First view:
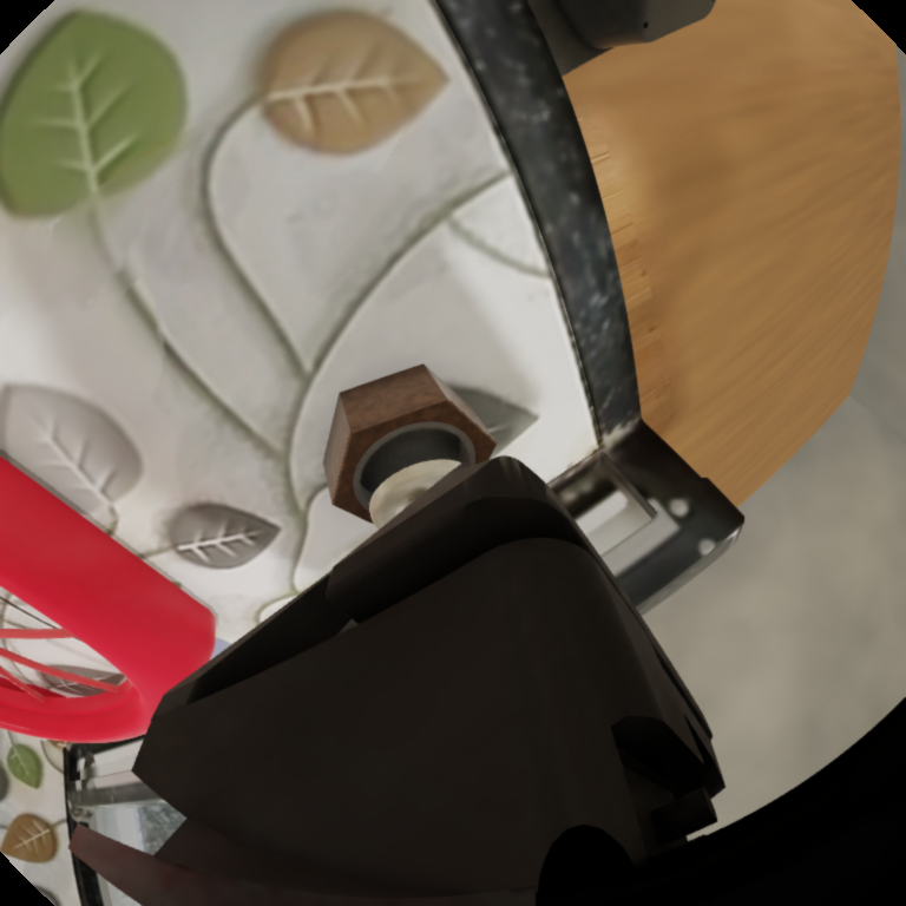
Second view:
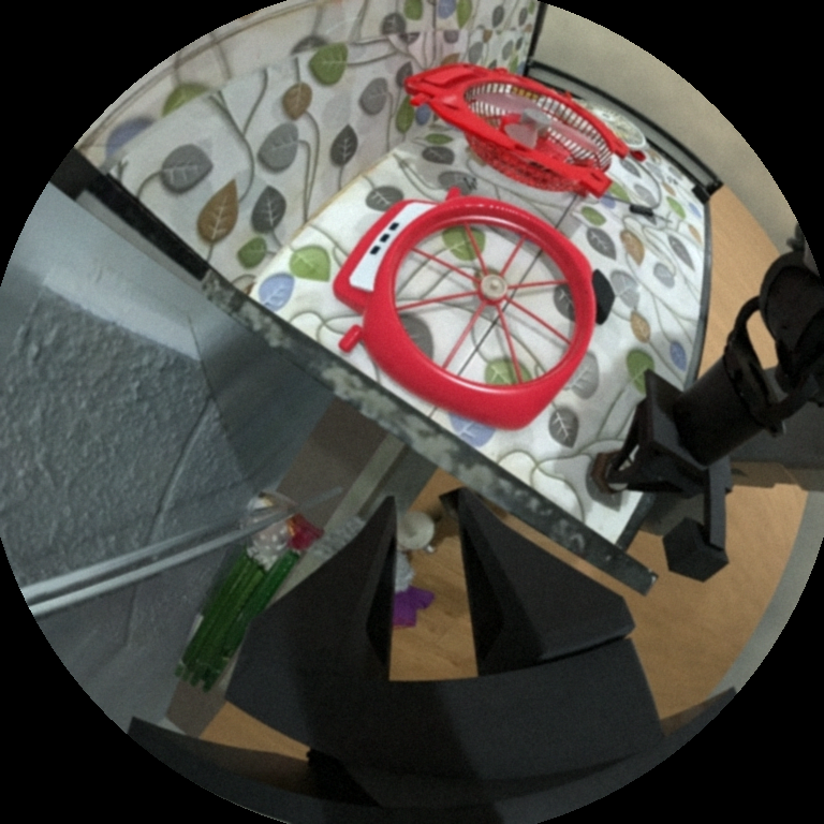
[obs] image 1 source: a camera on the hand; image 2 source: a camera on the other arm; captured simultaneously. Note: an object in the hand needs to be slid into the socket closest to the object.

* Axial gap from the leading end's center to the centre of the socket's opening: 0.4 cm
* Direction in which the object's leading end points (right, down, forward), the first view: [-0.34, -0.73, 0.59]
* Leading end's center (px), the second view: (618, 474)
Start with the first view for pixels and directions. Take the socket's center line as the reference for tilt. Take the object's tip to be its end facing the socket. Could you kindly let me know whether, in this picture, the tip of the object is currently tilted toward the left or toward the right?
The tip is tilted toward the right.
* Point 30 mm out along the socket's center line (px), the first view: (456, 561)
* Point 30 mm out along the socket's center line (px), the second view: (637, 474)
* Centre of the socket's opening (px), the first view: (416, 474)
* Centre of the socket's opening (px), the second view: (618, 471)
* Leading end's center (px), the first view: (422, 494)
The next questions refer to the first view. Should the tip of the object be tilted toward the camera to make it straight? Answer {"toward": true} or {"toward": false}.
{"toward": false}
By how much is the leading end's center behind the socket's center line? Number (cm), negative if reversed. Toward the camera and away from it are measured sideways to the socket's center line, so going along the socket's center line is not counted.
0.3
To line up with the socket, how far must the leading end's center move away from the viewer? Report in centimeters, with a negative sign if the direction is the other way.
-0.3
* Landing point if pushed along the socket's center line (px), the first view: (417, 483)
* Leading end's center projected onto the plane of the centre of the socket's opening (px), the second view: (616, 473)
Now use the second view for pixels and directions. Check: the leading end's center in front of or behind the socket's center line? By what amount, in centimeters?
0.3 cm in front
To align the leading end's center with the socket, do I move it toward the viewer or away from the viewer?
Away
